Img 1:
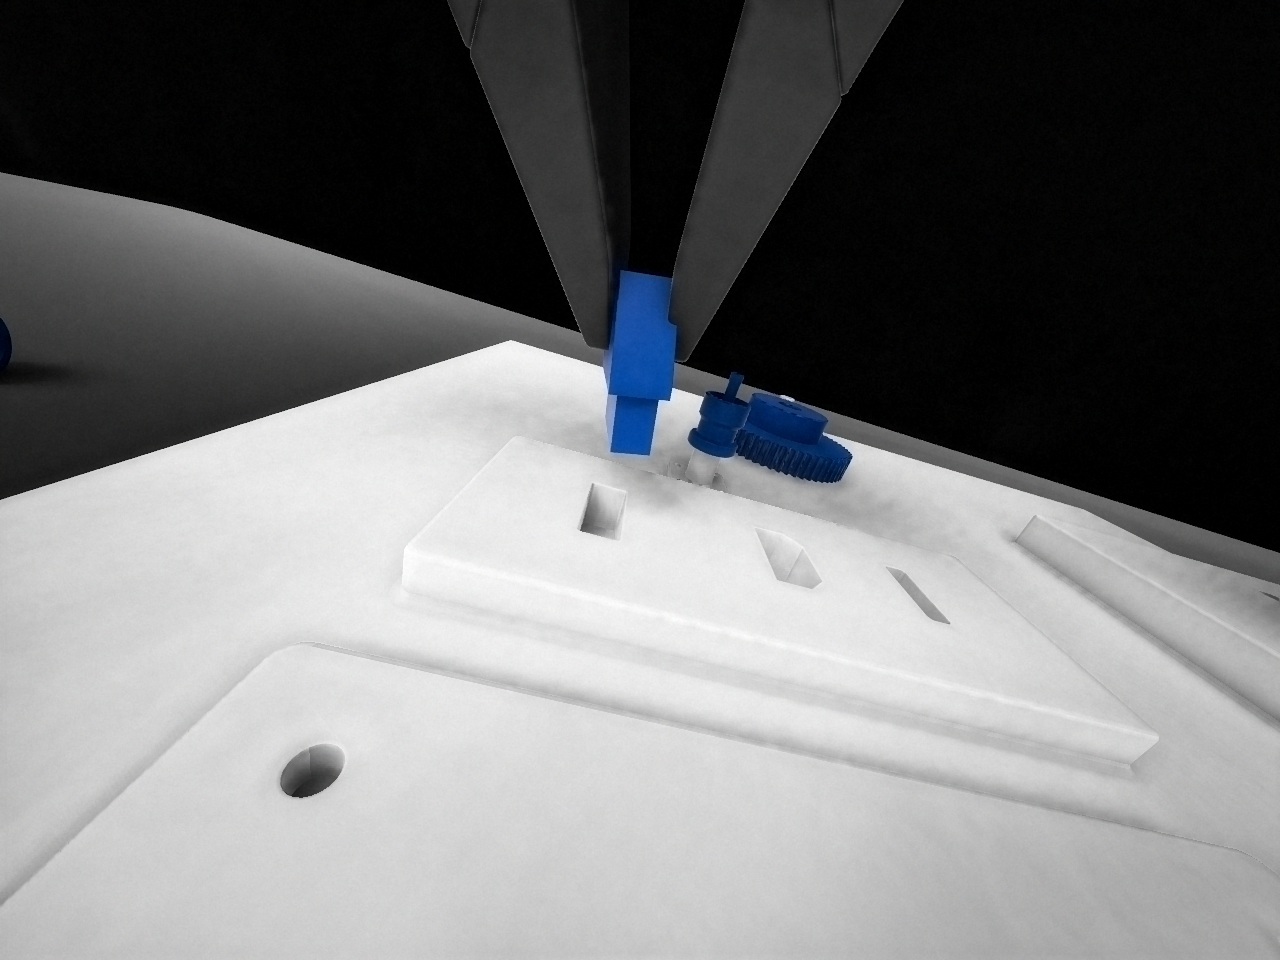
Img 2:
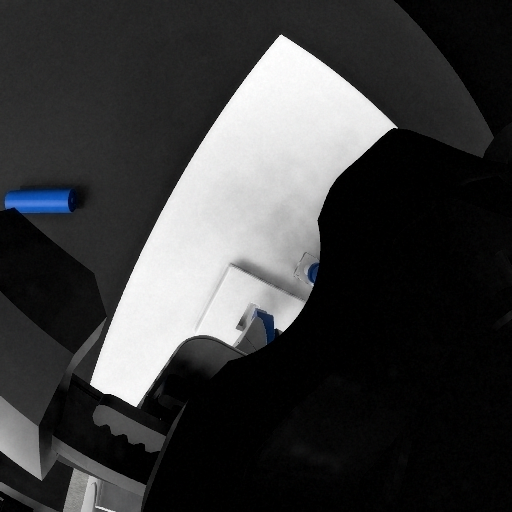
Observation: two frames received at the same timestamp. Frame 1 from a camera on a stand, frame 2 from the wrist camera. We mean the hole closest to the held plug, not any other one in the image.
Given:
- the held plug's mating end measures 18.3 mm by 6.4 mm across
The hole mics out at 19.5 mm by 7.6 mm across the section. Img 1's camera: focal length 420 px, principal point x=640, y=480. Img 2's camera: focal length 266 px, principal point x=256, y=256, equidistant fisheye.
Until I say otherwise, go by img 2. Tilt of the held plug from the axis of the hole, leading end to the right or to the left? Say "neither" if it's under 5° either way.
right
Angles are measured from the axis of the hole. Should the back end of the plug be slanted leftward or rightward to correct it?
It should be slanted rightward.
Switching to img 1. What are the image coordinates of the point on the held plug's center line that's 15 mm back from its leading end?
x=636, y=348
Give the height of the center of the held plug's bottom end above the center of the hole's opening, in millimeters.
14.5
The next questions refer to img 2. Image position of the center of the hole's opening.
x=247, y=317
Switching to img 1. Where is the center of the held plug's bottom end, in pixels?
x=625, y=434
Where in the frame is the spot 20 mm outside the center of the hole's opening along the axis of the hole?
x=633, y=408
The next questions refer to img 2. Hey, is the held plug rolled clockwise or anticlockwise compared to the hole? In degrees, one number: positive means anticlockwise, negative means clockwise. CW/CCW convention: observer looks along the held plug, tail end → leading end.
9
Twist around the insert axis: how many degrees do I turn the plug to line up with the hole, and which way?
9°, clockwise
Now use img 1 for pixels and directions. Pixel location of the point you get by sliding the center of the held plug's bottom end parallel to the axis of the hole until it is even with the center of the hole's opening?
x=605, y=502
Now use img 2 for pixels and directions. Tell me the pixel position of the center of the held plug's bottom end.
x=255, y=323
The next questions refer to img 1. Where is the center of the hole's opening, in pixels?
x=605, y=508
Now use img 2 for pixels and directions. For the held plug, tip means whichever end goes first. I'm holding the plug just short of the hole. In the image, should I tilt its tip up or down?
Up
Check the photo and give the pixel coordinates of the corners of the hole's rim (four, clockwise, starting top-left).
x=250, y=301, x=260, y=306, x=245, y=332, x=235, y=328
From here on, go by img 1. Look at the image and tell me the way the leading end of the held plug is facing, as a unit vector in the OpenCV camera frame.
[-0.14, 0.89, 0.43]
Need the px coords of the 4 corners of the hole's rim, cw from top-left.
x=592, y=481, x=627, y=491, x=620, y=540, x=577, y=529
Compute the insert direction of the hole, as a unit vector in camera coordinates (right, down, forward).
[-0.27, 0.88, 0.39]
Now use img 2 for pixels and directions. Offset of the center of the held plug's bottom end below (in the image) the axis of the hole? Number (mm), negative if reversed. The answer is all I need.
-1.9
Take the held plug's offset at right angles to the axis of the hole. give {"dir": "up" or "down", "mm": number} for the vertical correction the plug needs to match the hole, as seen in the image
{"dir": "down", "mm": 1.9}
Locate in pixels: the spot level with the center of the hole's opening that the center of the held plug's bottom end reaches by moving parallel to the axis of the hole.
x=249, y=314
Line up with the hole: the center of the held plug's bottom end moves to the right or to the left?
left
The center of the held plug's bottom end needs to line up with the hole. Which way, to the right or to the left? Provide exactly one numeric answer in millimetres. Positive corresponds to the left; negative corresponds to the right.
0.9
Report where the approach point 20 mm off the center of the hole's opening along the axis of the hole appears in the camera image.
x=256, y=331
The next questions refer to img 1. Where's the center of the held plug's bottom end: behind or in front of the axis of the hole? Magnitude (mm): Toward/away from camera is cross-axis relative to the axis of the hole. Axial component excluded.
2.1 mm behind
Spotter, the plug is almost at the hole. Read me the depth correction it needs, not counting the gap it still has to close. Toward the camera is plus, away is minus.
+2.1 mm
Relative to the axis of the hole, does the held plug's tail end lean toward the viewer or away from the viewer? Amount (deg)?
2° toward
